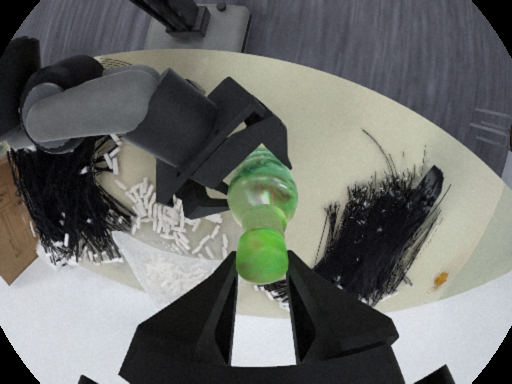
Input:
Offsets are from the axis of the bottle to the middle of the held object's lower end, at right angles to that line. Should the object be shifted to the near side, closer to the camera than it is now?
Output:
Yes
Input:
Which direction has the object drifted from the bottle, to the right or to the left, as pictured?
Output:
It has drifted to the left.
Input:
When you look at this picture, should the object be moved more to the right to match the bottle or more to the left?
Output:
right
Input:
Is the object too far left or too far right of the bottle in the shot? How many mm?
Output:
Left, 2.5 mm
